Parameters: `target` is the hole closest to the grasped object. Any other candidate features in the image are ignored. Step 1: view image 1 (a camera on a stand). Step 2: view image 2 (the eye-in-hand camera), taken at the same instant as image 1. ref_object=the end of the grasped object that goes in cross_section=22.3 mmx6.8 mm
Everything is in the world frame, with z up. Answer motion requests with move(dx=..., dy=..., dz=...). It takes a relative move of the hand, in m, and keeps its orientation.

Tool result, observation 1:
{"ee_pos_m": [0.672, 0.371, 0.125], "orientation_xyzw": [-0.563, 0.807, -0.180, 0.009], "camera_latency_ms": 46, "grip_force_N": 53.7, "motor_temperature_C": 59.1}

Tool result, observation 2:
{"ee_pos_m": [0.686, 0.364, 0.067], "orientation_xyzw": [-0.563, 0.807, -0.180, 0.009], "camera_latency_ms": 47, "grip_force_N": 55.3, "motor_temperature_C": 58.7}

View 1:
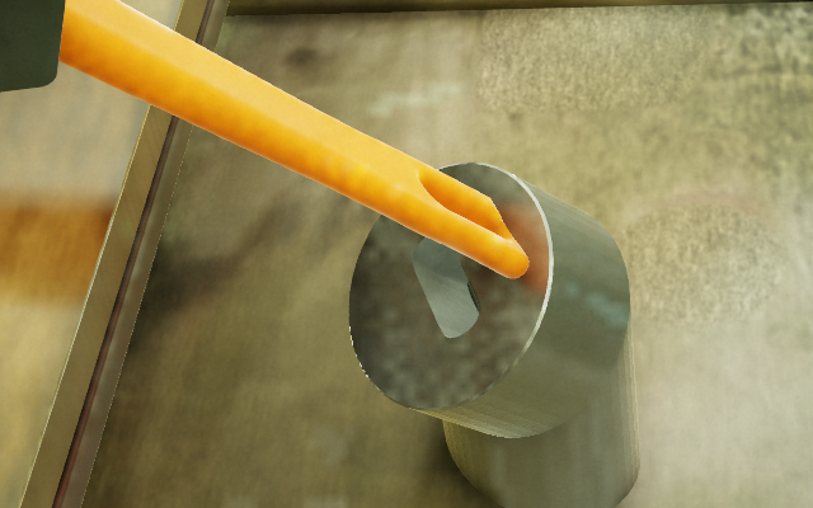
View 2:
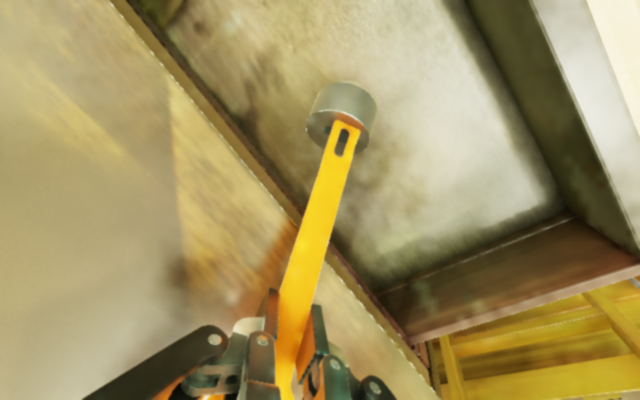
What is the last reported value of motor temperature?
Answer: 58.7 C
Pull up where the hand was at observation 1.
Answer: [0.672, 0.371, 0.125]
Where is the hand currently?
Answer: [0.686, 0.364, 0.067]
